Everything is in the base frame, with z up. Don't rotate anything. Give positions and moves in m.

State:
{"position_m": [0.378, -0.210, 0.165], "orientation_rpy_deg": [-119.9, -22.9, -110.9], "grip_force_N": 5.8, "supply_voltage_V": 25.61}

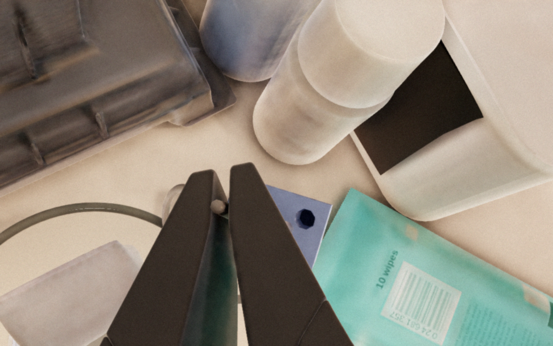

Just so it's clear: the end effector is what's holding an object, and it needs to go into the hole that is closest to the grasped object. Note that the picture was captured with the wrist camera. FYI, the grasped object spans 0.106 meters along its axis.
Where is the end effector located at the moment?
[0.378, -0.210, 0.165]
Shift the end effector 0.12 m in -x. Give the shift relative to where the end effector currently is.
[-0.120, 0.000, 0.000]
